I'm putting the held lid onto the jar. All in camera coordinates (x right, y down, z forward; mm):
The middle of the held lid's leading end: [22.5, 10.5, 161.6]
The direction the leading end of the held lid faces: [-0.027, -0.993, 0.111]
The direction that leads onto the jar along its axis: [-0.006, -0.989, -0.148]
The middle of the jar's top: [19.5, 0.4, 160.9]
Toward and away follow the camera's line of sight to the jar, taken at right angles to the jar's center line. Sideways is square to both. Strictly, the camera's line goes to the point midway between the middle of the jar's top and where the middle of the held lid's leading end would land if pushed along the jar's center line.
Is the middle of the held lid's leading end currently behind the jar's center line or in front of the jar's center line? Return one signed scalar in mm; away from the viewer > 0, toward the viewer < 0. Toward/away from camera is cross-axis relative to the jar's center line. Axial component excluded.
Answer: 0
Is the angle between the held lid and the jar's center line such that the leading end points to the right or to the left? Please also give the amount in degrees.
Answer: 3 deg left
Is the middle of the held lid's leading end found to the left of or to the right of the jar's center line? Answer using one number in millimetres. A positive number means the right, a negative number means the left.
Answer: 3
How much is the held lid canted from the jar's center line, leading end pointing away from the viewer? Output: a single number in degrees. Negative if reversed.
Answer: 15
